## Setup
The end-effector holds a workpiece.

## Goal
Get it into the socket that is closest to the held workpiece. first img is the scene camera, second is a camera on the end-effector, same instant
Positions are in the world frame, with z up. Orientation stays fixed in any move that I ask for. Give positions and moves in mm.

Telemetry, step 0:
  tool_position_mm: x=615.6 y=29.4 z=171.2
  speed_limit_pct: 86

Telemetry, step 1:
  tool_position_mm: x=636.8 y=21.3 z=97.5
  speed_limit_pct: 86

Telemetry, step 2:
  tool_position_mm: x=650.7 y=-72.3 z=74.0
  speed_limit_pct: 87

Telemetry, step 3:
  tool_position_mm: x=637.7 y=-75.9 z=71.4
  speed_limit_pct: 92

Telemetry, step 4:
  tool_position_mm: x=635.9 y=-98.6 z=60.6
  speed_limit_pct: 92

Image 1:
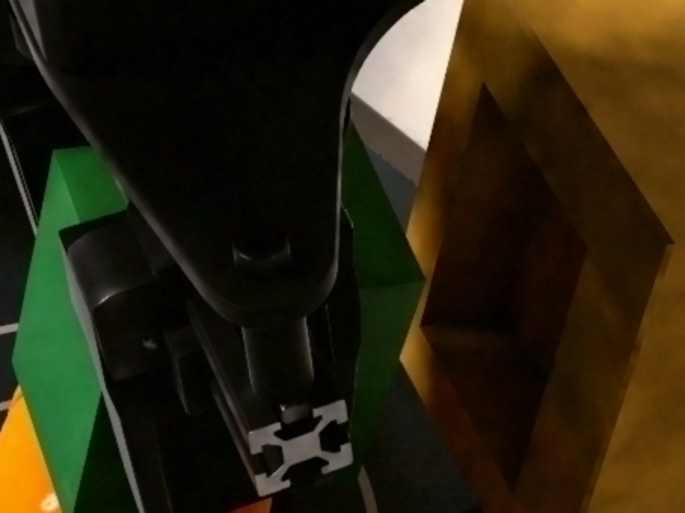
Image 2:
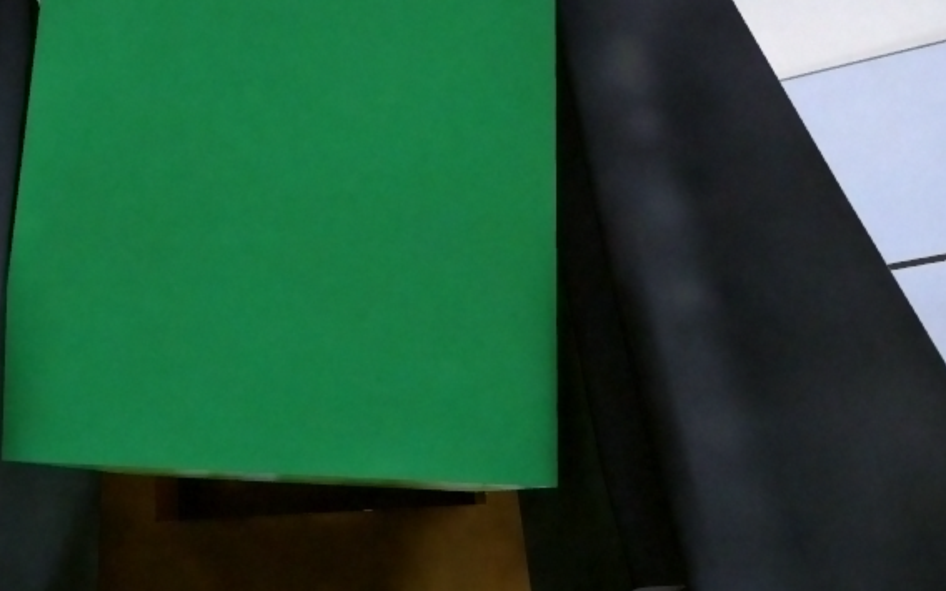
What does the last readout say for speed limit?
92%
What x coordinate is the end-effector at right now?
635.9
